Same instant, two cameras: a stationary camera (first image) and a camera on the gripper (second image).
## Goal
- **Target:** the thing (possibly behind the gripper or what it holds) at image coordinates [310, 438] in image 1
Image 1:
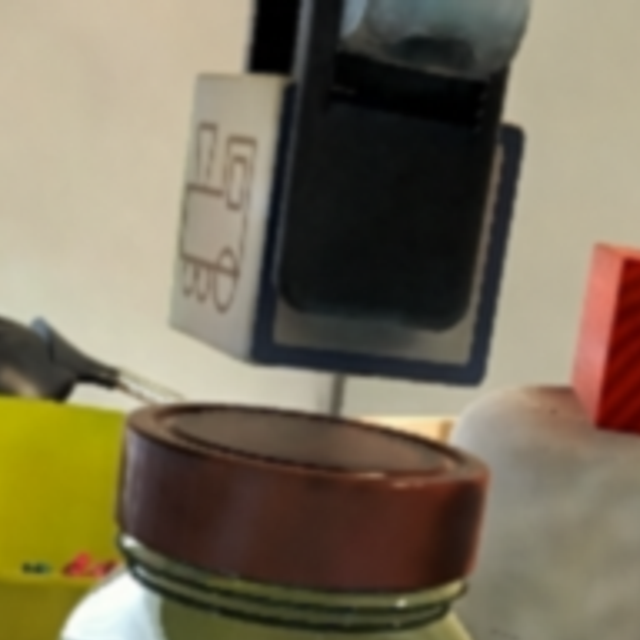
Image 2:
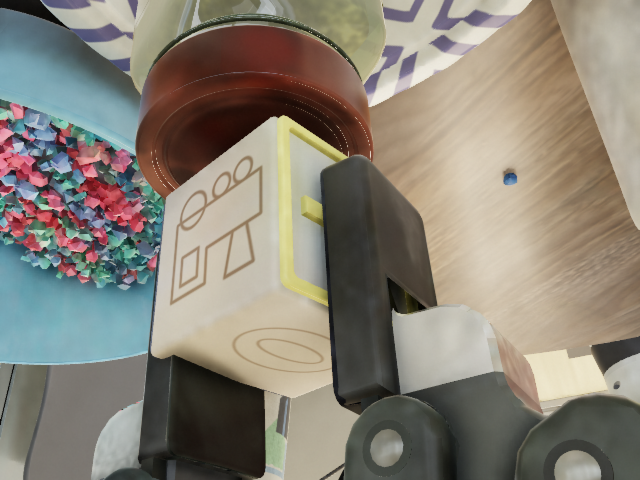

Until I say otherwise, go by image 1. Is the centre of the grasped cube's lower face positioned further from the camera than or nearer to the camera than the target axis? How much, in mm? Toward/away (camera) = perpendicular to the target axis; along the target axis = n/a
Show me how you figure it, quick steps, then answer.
Image 1: leading end at (319, 357), target at (310, 438)
Image 2: leading end at (284, 193), target at (256, 163)
Let g be the gap along the axis, d the offset away from image 1's camera, and s the offset to the right in image 1
s ≈ -0.2 mm
In image 1 it looks 9.7 mm out along the axis: 0.99 g + 0.17 d = 9.7
In image 2 it looks 4.9 mm across the axis (right is positive): 0.9 d + 0.43 s = 4.9
Solving: g = 8.8 mm, d = 5.5 mm
Final answer: Further, 5.5 mm
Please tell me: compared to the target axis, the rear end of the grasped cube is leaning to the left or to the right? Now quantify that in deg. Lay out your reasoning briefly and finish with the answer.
Leading end at (319, 357)
20 mm back along its center line: (343, 186)
If it were straight, that would be at (341, 185)
The difference has a component of 1.5 px to the right
At about 8.64 px/mm, that's 1.5 / 8.64 = 0.2 mm
Its rear end leans asin(0.2 / 20) = 1° that way, so its leading end points to the left
Final answer: Right, 1°
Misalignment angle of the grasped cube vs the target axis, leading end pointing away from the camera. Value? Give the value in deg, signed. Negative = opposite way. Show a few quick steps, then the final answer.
If it were straight, the grasped cube would be seen about 83° from end-on
It's seen about 84° from end-on
Its rear end leans 84 - 83 = 1° further from the camera, so its leading end points nearer to the camera
Final answer: -1
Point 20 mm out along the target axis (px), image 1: (333, 266)
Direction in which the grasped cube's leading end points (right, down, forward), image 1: [-0.16, 0.95, 0.27]
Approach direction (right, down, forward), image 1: [-0.15, 0.95, 0.28]
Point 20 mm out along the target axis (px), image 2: (254, 254)
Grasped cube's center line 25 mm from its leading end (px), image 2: (287, 323)
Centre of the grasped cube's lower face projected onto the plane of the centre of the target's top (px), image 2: (283, 155)
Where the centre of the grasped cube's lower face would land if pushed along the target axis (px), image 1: (309, 430)
